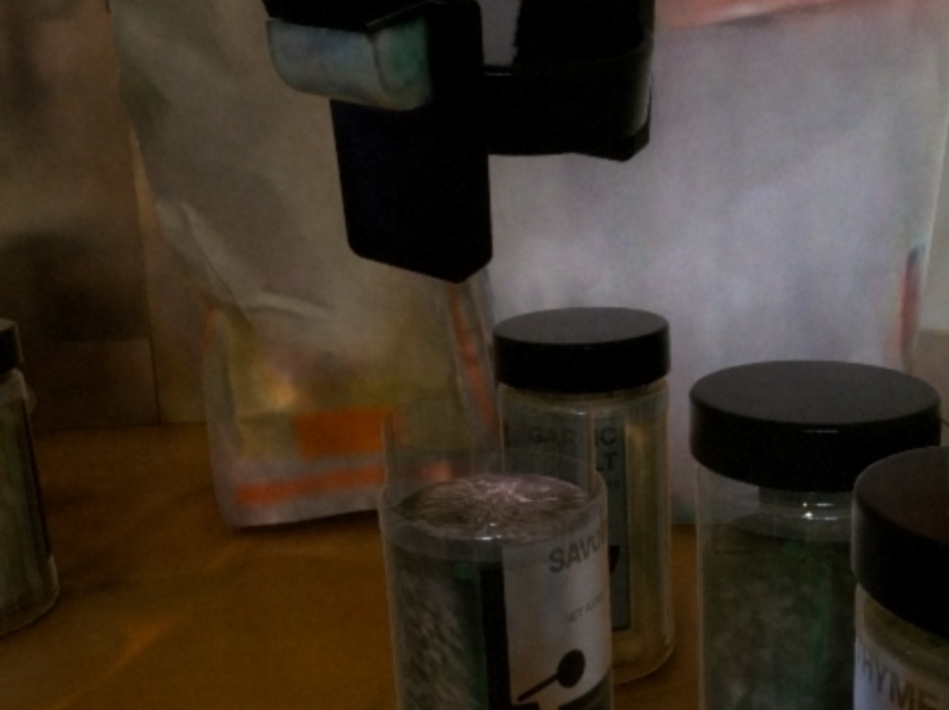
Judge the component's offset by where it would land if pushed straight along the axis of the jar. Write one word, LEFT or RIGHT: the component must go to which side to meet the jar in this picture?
LEFT

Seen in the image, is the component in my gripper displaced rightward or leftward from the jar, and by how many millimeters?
Rightward, 5.3 mm

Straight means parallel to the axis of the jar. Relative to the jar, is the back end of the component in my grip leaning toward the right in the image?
Yes

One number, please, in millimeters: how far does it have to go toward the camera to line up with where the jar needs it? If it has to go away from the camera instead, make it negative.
-22.5 mm

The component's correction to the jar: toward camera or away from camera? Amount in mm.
Away from camera, 22.5 mm.

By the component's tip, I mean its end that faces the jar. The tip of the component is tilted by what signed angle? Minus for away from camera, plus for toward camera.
-18°

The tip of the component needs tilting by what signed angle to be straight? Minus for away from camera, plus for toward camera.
+18°

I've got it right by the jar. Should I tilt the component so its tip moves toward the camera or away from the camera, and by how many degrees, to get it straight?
Tip toward the camera, 18°
